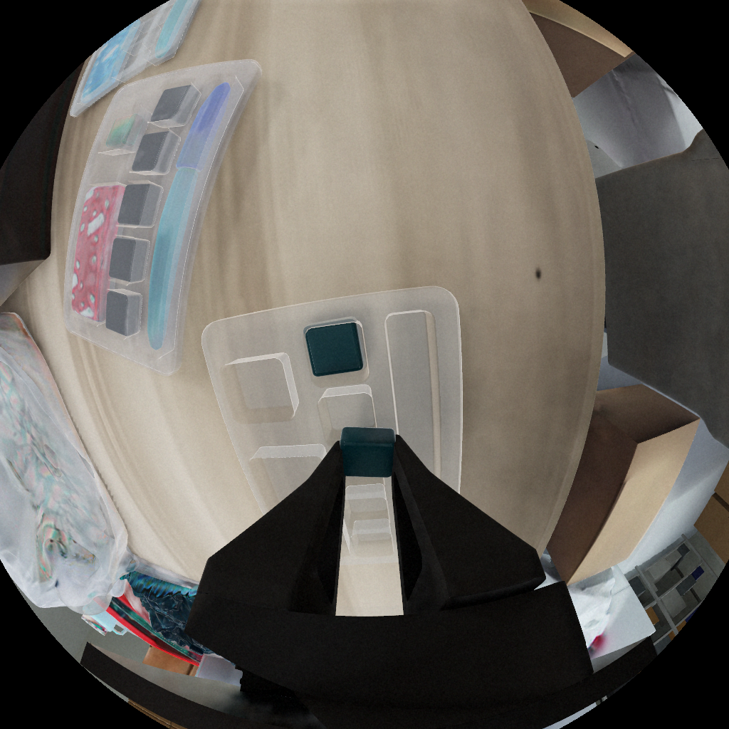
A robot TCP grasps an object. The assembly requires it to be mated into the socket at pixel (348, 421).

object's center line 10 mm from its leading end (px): (367, 462)
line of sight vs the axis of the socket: 29.3 degrees
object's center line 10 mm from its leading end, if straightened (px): (367, 458)
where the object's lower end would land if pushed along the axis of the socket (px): (368, 439)
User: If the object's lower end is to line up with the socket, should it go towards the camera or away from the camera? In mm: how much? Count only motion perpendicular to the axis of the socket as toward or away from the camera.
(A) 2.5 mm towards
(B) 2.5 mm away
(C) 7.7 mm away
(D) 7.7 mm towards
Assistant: D
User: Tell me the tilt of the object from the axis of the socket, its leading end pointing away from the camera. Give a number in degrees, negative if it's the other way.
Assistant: -10.1
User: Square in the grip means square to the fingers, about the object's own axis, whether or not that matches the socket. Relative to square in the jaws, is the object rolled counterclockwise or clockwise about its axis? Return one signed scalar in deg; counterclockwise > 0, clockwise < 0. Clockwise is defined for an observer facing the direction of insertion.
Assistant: -1.5
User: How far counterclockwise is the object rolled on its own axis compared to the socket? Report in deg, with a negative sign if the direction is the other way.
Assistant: -8.8
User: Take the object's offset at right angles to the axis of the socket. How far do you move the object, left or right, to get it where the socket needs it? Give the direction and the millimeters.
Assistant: 8.9 mm left
